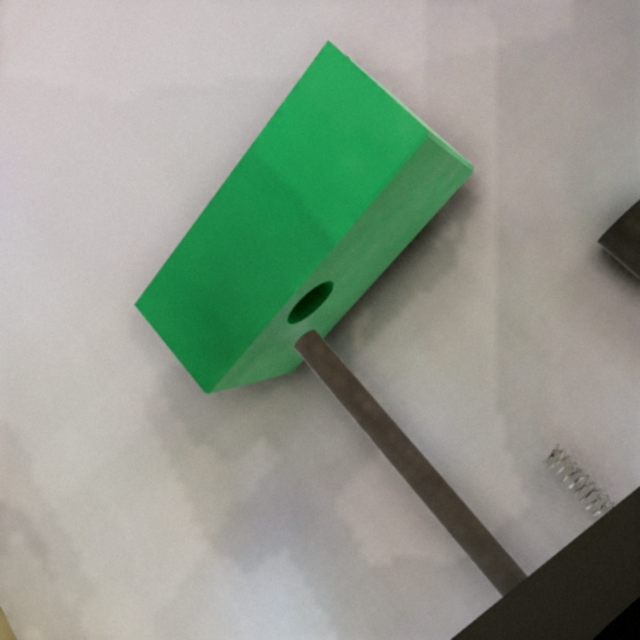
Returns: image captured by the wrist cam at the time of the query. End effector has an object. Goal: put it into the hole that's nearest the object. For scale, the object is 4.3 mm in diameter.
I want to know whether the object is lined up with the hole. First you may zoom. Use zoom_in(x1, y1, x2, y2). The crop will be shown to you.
zoom_in(130, 200, 470, 540)
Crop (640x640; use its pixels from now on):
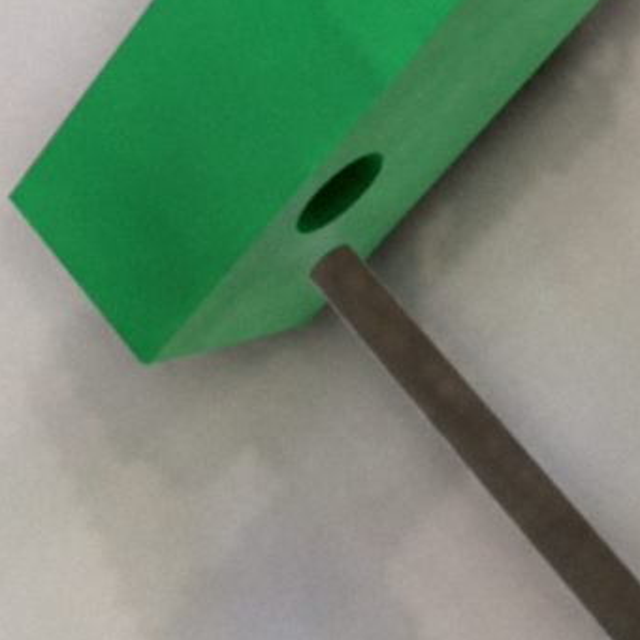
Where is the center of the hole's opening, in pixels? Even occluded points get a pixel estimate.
[340, 193]
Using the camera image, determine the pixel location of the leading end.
[329, 262]
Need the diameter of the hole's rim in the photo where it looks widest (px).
114
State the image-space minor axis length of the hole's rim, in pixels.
35
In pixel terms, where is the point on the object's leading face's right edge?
[349, 244]
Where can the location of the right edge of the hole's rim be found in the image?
[382, 155]
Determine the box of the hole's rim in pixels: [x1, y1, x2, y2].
[296, 152, 383, 233]
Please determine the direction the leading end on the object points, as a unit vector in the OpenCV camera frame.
[-0.62, -0.71, 0.34]
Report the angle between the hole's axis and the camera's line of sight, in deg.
72
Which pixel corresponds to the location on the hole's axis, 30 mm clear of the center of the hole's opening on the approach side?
[573, 447]
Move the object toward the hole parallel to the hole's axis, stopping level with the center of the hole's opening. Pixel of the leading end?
[283, 210]
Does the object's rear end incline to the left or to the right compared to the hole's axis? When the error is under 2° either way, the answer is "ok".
ok
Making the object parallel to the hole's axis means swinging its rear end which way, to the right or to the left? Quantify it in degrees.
1° right
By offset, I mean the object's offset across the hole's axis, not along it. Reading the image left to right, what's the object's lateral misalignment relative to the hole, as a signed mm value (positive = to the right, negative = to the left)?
-5 mm
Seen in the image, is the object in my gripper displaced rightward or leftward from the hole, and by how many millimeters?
Leftward, 5 mm
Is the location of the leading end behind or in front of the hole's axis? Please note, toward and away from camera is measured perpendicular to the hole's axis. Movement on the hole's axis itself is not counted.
In front
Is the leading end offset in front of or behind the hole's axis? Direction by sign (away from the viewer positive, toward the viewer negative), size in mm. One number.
-7
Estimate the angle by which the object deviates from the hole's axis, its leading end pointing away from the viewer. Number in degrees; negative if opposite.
4
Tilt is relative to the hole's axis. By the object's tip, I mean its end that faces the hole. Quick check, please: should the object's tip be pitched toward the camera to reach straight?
Yes
